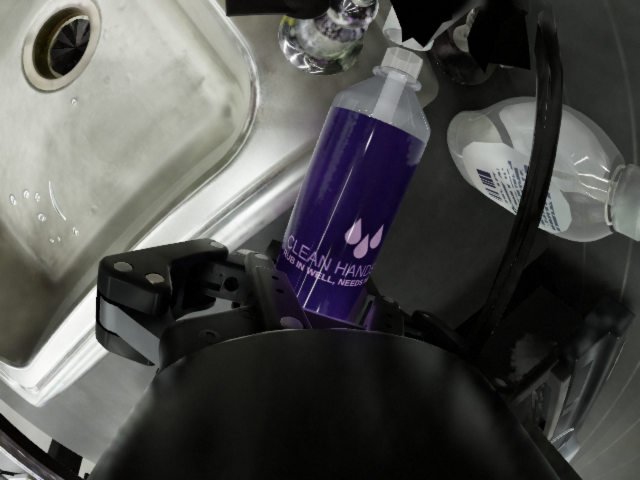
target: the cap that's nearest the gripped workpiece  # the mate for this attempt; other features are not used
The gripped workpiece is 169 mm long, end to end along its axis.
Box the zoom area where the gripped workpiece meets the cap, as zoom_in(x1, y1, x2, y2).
zoom_in(290, 0, 470, 180)
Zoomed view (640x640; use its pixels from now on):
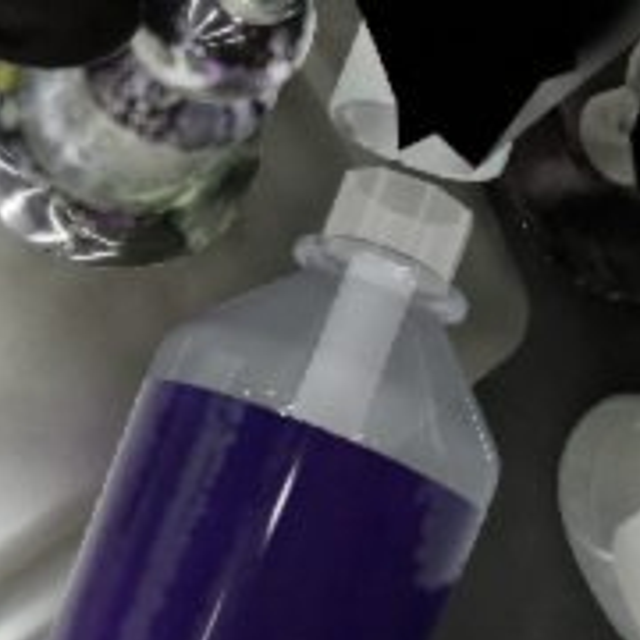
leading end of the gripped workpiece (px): (410, 199)
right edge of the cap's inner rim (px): (484, 168)
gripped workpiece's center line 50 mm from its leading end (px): (280, 532)
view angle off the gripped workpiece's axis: 70 degrees
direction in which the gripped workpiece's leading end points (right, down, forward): [0.35, -0.88, -0.32]
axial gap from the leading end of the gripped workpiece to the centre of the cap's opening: 9.5 mm
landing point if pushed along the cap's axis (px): (432, 141)
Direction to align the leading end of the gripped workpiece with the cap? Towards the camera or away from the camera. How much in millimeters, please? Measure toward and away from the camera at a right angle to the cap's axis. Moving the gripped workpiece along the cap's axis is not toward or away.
away, 1.9 mm
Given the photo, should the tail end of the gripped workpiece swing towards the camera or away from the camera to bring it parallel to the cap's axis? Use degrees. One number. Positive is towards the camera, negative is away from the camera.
-2
